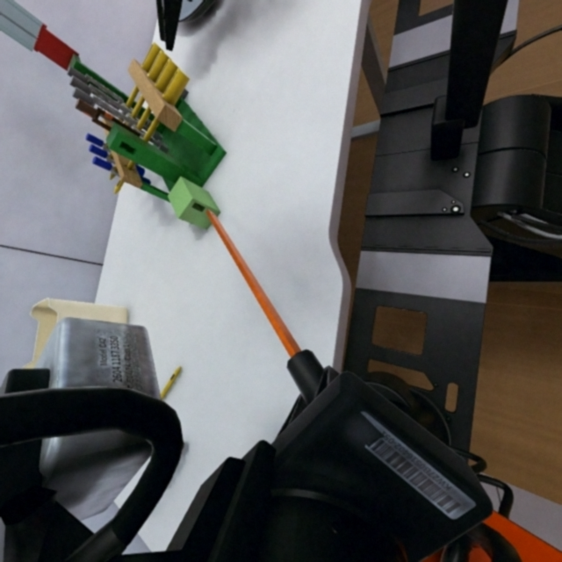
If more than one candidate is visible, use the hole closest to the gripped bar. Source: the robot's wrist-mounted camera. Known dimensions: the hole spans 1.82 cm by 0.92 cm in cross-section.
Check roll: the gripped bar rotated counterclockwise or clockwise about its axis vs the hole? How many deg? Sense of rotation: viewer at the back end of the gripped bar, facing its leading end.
Can't tell exactly from this view: somewhere between 11° clockwise and 17° counterclockwise. A closer look or another angle would help.
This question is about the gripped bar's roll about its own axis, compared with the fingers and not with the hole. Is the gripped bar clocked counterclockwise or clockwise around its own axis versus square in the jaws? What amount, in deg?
Hard to tell from this view: probably between 26° clockwise and 2° counterclockwise. A closer look or another angle would help.
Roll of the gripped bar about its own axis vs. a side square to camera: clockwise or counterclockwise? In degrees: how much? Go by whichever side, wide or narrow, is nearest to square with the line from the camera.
Hard to tell from this view: probably between 5° counterclockwise and 33° counterclockwise. A closer look or another angle would help.
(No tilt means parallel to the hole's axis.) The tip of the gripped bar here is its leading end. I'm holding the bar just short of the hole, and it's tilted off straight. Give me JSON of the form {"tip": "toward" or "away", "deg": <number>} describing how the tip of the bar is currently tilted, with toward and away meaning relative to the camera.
{"tip": "away", "deg": 14}
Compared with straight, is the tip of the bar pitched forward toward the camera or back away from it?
The tip is pitched back away from the camera.
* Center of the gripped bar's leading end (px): (208, 210)
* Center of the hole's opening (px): (198, 207)
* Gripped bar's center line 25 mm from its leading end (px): (213, 217)
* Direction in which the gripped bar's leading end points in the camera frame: [-0.44, -0.60, 0.67]
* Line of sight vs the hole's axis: 39°
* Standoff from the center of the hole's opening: 15 mm
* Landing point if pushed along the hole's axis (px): (204, 203)
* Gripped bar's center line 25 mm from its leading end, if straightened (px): (214, 221)
